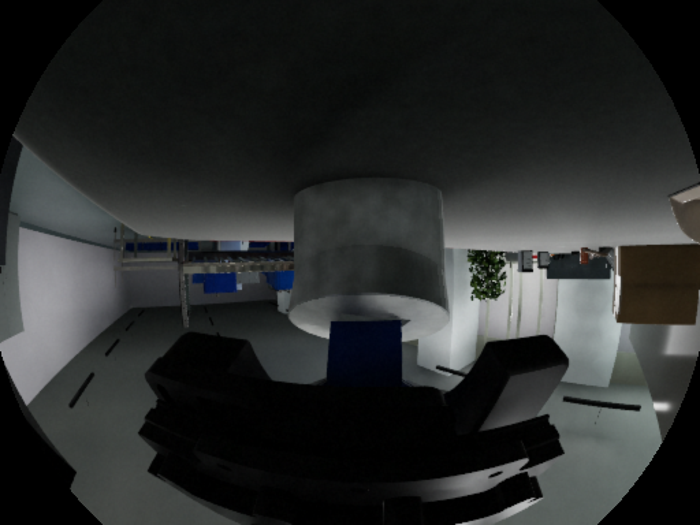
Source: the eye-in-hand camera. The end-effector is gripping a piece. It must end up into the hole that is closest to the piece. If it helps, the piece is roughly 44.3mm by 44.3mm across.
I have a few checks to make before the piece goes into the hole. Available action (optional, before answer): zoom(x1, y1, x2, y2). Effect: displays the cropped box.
zoom(290, 270, 430, 410)
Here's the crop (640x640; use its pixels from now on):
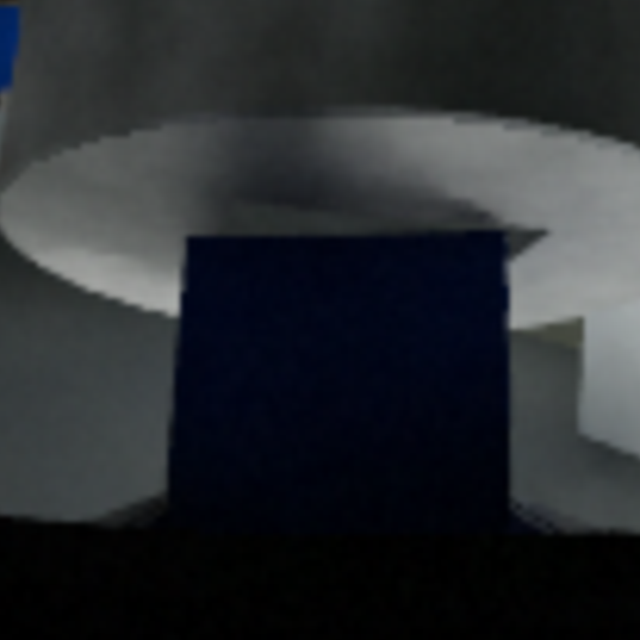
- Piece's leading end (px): (361, 277)
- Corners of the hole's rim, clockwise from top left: (236, 196), (553, 229), (448, 305), (193, 280)
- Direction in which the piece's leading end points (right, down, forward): [0.05, -0.85, 0.52]
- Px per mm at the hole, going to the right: 6.6
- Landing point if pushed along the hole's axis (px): (362, 261)
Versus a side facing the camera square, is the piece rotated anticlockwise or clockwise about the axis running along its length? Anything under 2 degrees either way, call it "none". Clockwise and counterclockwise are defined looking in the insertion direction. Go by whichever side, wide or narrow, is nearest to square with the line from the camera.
Anticlockwise
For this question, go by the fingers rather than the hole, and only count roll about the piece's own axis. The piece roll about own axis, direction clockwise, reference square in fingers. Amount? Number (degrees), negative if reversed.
-8
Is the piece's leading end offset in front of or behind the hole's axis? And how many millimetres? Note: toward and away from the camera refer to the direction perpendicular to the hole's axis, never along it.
Hard to tell from this view: somewhere between 3.0 mm in front and 12.0 mm behind. I'd look again from closer, or from another side.
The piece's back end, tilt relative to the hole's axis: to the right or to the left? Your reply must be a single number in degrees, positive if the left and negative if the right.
-1
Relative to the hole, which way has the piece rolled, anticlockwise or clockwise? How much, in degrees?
Anticlockwise, 22 degrees
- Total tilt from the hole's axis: 1 degree
